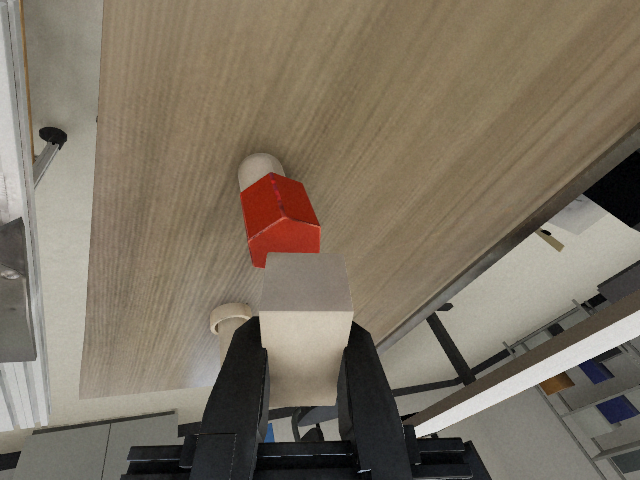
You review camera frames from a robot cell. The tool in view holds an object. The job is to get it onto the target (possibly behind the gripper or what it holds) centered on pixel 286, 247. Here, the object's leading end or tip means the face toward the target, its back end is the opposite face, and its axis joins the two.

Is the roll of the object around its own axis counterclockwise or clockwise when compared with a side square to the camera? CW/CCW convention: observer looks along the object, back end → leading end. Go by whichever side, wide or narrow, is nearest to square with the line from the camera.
clockwise
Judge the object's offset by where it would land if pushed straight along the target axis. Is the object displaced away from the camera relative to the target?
No
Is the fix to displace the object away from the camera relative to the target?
Yes
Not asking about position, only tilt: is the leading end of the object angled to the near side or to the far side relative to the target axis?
far side
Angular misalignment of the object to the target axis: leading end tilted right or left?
right
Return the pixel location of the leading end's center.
(303, 306)
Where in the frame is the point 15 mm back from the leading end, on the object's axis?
(303, 335)
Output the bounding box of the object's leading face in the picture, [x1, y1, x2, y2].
[267, 251, 344, 348]
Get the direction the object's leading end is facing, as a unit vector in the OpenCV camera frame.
[-0.05, -0.59, 0.80]
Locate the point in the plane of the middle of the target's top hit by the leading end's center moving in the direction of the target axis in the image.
(285, 244)
